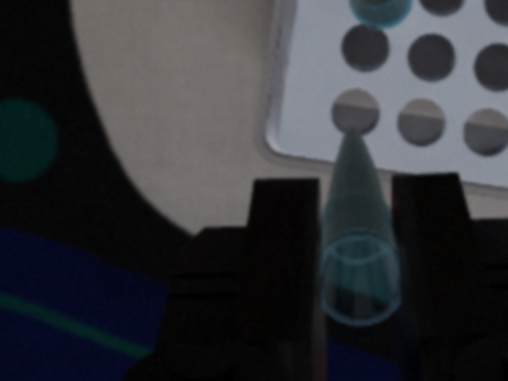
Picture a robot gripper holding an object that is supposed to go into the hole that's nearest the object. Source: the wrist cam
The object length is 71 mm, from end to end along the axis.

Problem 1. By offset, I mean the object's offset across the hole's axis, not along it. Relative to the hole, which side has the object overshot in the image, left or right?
Left

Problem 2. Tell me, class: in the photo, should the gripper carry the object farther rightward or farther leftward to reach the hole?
It should carry it farther rightward.

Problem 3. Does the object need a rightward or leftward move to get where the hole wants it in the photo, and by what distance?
Rightward, 1.1 mm

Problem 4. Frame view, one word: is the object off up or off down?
up
